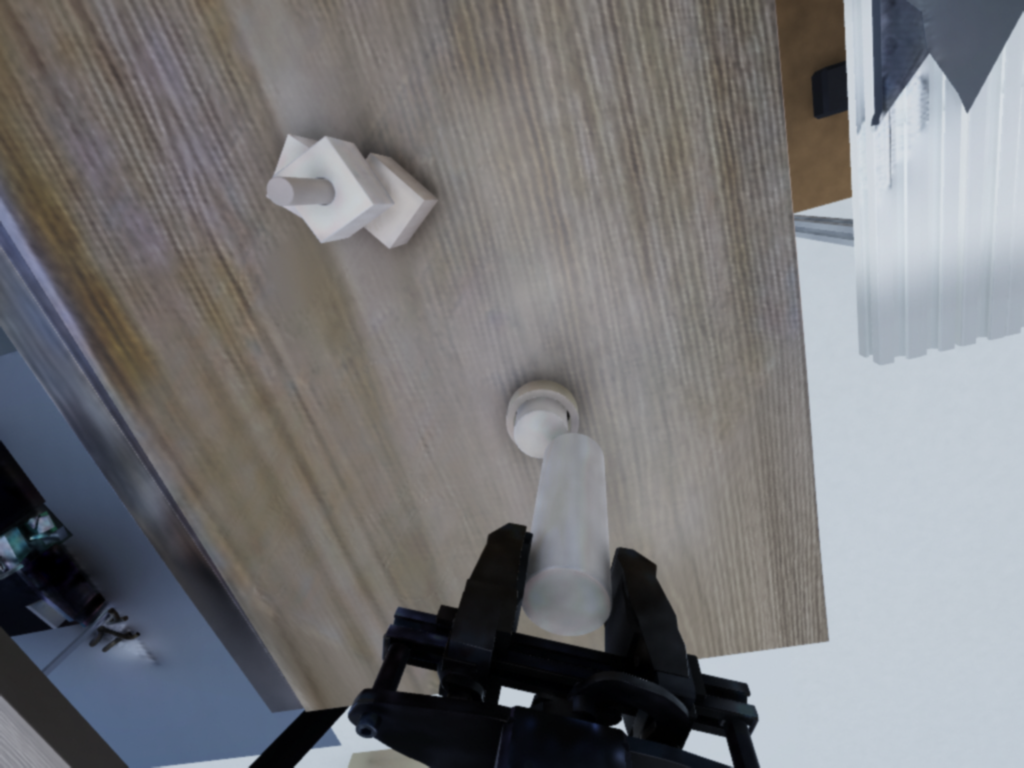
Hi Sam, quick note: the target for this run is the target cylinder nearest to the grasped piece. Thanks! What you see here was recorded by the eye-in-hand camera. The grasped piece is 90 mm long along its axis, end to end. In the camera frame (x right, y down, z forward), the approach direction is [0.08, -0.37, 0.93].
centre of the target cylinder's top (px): (540, 435)
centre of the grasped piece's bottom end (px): (573, 459)
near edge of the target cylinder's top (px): (539, 410)
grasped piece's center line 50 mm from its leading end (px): (570, 524)
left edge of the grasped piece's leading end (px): (543, 458)
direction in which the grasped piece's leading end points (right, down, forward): [0.15, -0.37, 0.92]
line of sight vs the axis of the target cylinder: 28°
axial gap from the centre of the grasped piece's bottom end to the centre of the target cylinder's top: 18.5 mm
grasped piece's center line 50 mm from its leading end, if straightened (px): (579, 524)
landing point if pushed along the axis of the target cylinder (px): (572, 441)
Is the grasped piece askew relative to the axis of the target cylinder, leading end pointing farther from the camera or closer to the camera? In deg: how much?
0°
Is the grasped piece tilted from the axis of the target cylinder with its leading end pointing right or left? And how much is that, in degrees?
right, 4°
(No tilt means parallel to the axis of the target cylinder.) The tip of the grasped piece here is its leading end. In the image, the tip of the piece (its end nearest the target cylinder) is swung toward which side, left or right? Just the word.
right
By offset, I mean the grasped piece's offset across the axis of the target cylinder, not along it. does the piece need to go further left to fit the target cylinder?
yes
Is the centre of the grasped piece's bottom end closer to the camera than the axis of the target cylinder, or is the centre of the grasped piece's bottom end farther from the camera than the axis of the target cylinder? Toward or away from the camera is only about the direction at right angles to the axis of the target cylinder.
farther
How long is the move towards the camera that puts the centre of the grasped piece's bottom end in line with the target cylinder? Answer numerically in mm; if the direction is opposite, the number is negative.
4.0
